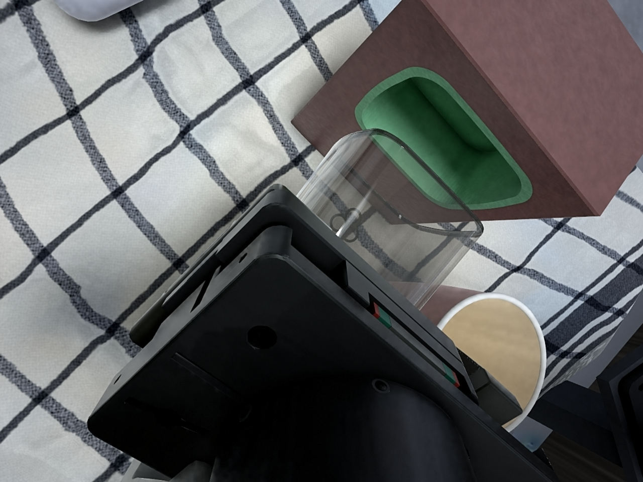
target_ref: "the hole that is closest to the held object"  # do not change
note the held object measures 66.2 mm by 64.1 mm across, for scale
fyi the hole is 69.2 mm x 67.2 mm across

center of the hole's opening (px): (432, 150)
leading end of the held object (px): (402, 186)
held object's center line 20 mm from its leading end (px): (375, 221)
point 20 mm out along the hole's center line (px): (406, 182)
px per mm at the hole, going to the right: 2.2
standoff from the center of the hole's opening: 2.3 cm
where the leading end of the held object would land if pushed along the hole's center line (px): (432, 149)
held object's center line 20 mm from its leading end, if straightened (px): (374, 219)
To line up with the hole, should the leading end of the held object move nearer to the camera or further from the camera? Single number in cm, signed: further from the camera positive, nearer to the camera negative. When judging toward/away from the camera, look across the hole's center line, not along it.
0.1
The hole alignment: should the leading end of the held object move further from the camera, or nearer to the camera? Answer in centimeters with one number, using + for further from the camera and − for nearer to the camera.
0.1
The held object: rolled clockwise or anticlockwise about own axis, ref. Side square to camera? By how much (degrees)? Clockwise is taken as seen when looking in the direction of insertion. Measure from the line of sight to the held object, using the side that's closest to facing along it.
clockwise, 21°
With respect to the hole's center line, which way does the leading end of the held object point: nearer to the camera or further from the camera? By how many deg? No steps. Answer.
nearer, 4°
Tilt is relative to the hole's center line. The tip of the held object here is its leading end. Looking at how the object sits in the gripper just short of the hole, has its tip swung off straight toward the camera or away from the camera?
Its tip has swung 4° toward the camera.
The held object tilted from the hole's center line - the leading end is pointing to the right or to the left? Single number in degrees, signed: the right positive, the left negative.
-2
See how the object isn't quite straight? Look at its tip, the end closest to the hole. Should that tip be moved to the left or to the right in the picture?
Right
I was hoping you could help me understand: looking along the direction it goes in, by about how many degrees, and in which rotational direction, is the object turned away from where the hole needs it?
2° clockwise
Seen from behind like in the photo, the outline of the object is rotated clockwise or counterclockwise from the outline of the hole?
clockwise
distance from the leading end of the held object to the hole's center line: 0.1 cm
